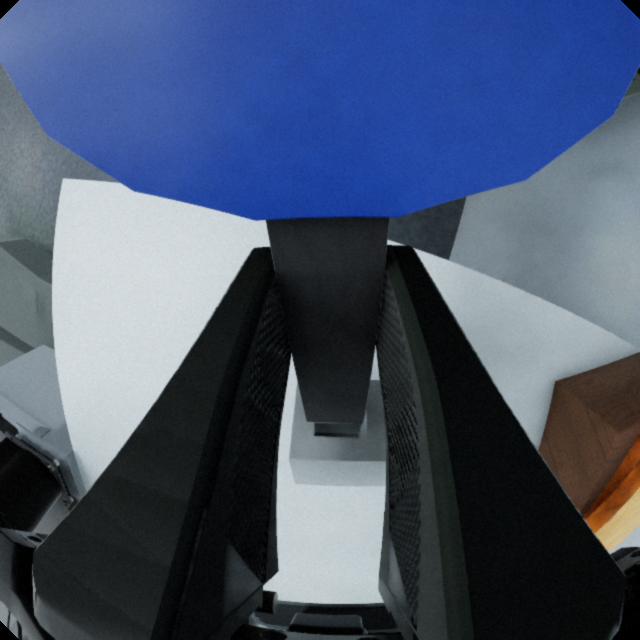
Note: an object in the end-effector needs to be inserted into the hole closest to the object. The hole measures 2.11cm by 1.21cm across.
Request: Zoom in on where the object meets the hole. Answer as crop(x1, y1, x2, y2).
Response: crop(210, 290, 430, 510)
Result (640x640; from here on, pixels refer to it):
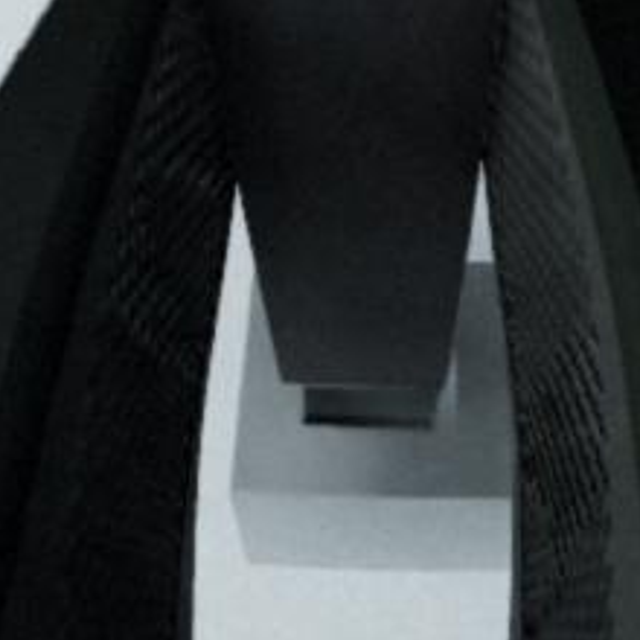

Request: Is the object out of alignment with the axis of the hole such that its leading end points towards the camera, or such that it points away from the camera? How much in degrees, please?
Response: Away, 1.3°

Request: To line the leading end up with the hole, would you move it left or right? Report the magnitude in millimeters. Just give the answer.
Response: Right, 2.2 mm

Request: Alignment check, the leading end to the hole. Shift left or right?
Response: Right

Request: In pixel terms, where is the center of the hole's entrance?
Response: (380, 387)

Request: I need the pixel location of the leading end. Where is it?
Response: (365, 371)

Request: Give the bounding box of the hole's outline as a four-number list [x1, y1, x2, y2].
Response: [299, 344, 458, 429]

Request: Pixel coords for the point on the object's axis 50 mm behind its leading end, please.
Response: (357, 118)

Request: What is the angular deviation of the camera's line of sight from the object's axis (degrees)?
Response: 24.8°

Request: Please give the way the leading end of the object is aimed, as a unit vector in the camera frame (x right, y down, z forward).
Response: [0.06, 0.68, 0.73]

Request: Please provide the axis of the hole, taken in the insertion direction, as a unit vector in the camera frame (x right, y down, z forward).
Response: [-0.02, 0.69, 0.72]

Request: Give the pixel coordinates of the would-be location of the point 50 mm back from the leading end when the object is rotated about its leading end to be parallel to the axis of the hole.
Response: (401, 113)

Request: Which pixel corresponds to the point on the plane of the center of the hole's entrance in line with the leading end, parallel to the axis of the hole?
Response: (363, 389)
